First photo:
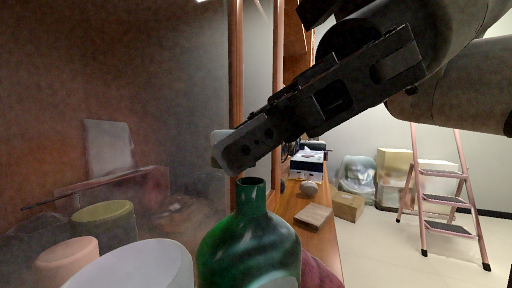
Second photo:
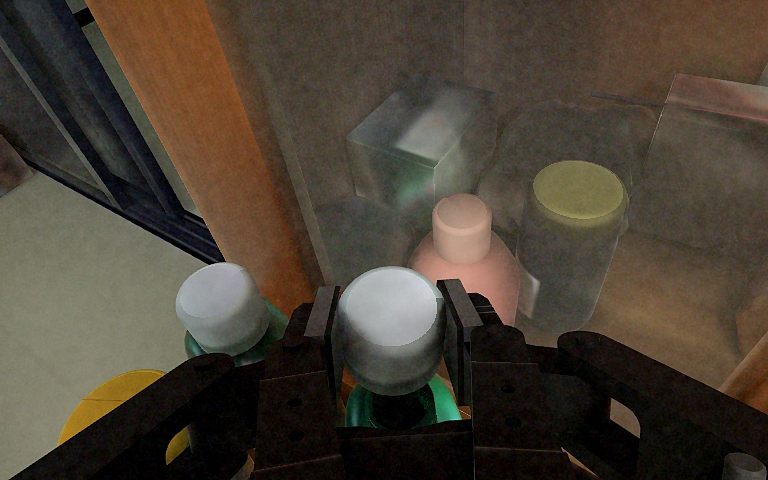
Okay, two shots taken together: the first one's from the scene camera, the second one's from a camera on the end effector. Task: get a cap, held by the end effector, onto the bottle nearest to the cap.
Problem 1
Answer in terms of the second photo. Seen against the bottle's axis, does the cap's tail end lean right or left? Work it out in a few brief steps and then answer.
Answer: Bottom at (392, 348)
20 mm back along its center line: (391, 313)
If it were straight, that would be at (385, 312)
The difference has a component of 5.8 px right
At about 3.55 px/mm, that's 5.8 / 3.55 = 1.6 mm
Its tail end leans asin(1.6 / 20) = 5° that way, so its bottom points left
So: Right

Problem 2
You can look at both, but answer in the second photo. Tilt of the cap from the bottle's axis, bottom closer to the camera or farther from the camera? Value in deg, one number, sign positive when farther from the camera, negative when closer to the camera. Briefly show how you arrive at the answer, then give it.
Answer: Bottom at (392, 348)
20 mm back along its center line: (391, 313)
If it were straight, that would be at (385, 312)
The difference has a component of 2.3 px closer to the camera
At about 2.97 px/mm, that's 2.3 / 2.97 = 0.8 mm
Its tail end leans asin(0.8 / 20) = 2° that way, so its bottom points farther from the camera
So: 2

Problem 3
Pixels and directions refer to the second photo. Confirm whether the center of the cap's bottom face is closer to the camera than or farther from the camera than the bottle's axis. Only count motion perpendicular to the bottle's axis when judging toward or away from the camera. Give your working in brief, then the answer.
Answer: The second photo: bottom at (392, 348), bottle at (399, 402)
The first photo: bottom at (233, 165), bottle at (250, 181)
Let g be the gap along the axis, d the offset away from the second photo's camera, and s the offset to the right in the second photo
s ≈ 1.4 mm
In the second photo it looks 16.2 mm out along the axis: 0.42 g + 0.91 d - 0.01 s = 16.2
In the first photo it looks 10.8 mm out along the axis: 0.95 g - 0.12 d + 0.3 s = 10.8
Solving: g = 12.5 mm, d = 12.1 mm
So: Farther
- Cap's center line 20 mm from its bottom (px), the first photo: (233, 136)
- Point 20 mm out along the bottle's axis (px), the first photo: (250, 153)
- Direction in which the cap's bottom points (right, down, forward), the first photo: [-0.01, 1.00, 0.03]
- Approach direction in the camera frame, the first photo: [0.00, 0.99, 0.12]
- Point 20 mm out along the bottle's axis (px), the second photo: (392, 372)
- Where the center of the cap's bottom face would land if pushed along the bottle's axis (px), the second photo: (396, 367)
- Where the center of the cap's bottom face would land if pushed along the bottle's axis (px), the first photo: (233, 182)

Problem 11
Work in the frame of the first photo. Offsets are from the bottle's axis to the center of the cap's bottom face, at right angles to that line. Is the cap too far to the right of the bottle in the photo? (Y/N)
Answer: N
